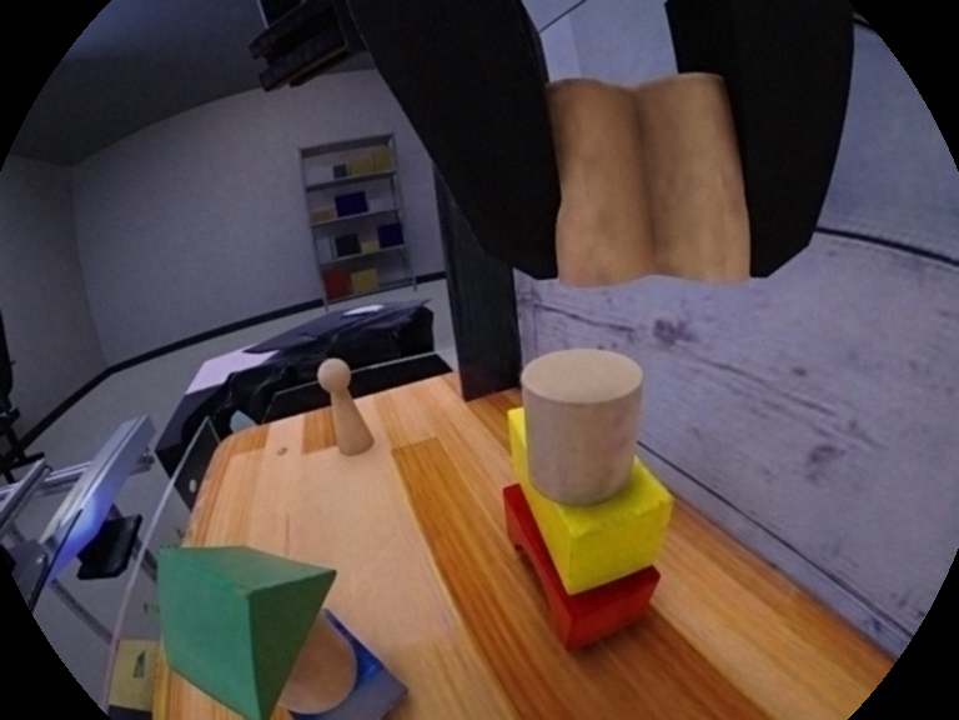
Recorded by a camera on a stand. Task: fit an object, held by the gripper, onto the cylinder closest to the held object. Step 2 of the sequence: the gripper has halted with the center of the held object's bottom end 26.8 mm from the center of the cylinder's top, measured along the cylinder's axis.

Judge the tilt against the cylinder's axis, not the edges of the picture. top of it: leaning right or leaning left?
left
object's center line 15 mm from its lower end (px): [637, 164]
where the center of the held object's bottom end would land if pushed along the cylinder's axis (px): [639, 417]
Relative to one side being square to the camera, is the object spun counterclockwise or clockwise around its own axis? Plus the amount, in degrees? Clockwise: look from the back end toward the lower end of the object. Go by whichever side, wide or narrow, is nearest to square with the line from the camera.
8° counterclockwise
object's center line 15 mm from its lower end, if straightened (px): [640, 164]
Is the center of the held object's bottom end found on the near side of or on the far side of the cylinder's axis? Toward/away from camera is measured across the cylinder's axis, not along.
near side
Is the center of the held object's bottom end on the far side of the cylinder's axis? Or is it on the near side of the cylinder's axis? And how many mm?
19.0 mm to the near side
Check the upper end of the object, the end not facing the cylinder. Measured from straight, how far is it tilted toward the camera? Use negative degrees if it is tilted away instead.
3°
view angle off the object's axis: 79°
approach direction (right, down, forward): [0.12, 0.92, 0.38]
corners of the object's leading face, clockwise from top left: [569, 255], [701, 249], [760, 284], [555, 290]
